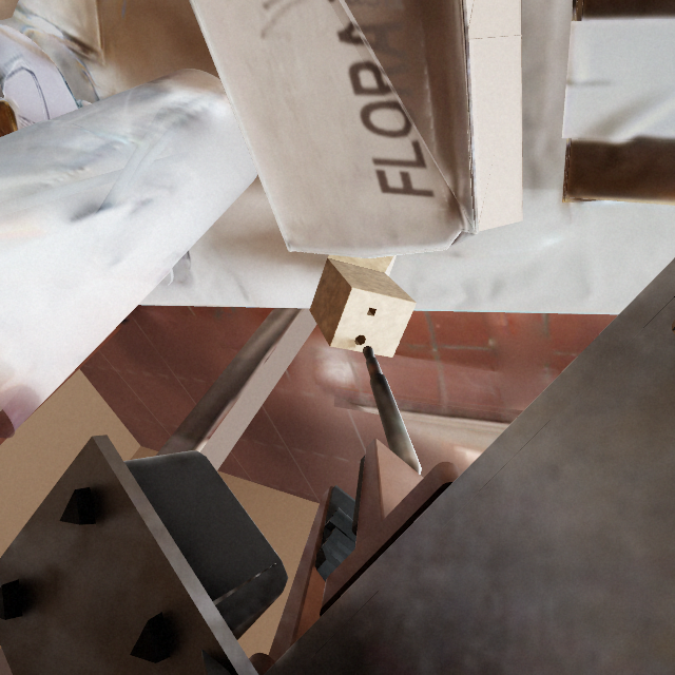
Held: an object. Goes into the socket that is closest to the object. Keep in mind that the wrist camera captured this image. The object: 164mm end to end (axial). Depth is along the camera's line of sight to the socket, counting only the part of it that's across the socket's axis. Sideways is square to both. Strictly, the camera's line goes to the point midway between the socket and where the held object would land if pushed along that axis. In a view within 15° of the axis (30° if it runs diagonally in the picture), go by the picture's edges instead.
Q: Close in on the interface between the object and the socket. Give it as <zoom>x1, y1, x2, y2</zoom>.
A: <zoom>310, 300, 420, 410</zoom>
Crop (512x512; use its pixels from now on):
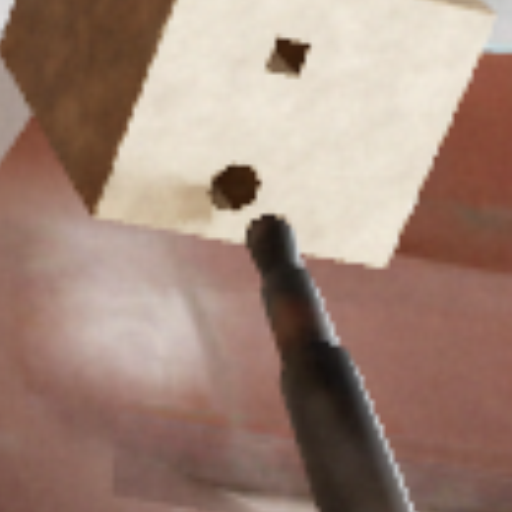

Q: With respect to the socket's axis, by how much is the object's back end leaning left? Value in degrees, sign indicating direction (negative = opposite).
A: +6
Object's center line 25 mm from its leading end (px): [292, 304]
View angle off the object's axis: 21 degrees
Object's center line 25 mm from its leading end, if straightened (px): [339, 335]

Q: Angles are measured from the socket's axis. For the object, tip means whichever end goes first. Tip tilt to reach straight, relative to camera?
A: 17° toward the camera.

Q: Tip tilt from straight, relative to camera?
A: 17° away from the camera.
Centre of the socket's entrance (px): [234, 187]
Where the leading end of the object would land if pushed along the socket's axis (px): [241, 196]

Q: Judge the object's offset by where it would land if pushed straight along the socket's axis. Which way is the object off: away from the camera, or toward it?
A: away
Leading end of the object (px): [268, 234]
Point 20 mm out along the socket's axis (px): [286, 262]
